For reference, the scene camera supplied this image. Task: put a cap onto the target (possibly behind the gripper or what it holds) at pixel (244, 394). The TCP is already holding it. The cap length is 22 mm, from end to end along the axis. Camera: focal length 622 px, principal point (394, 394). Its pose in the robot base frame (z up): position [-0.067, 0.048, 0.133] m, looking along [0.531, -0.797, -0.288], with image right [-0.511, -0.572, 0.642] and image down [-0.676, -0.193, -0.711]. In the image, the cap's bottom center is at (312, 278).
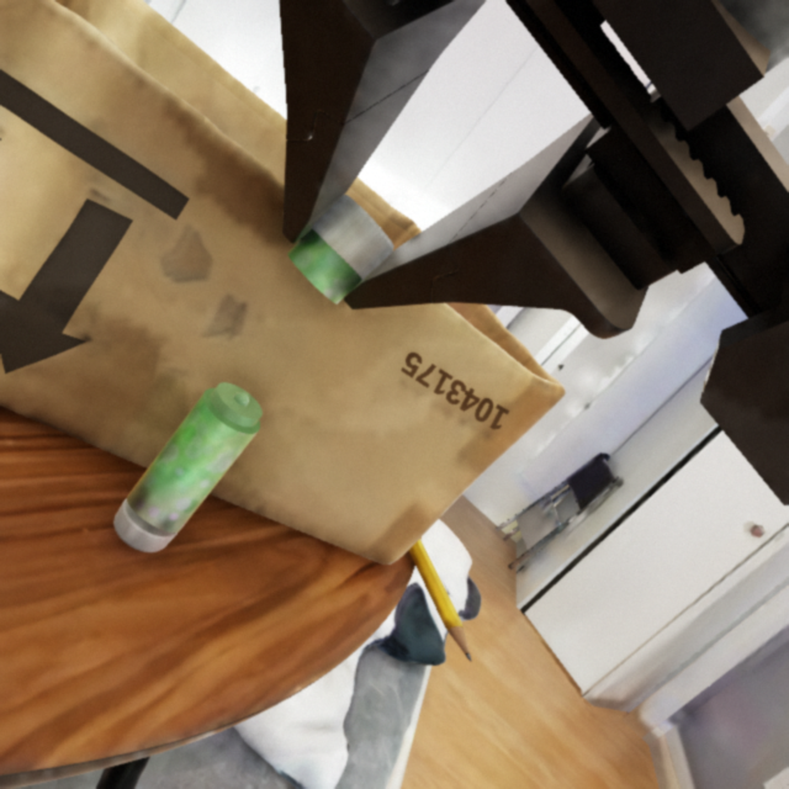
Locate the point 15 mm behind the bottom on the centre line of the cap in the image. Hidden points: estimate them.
(353, 239)

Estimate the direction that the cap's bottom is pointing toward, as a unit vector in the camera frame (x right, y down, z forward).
[-0.73, 0.67, 0.14]

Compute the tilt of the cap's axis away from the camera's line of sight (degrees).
83.7

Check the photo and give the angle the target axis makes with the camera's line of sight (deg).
64.5

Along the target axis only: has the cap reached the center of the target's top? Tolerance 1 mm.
No

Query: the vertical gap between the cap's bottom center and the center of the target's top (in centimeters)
3.76

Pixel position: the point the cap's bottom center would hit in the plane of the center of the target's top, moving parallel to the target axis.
(232, 380)

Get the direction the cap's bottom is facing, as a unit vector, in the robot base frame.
[-0.01, 0.18, -0.98]

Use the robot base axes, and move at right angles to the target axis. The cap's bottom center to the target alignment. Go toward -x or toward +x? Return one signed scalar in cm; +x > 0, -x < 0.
-0.54

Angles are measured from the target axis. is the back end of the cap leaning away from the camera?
yes

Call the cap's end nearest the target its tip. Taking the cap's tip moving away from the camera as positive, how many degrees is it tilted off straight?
-7.4°

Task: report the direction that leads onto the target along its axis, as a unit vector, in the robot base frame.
[0.00, 0.00, -1.00]

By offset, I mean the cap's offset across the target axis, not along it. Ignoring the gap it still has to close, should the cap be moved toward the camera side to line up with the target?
Yes

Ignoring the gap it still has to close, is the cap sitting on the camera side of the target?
No

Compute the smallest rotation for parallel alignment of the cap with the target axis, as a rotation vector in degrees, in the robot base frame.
[-10, 0, 0]

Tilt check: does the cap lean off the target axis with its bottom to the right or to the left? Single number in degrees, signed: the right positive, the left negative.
-7.1

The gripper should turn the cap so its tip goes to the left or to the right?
So the tip goes to the right.

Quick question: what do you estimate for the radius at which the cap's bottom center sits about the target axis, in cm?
0.57
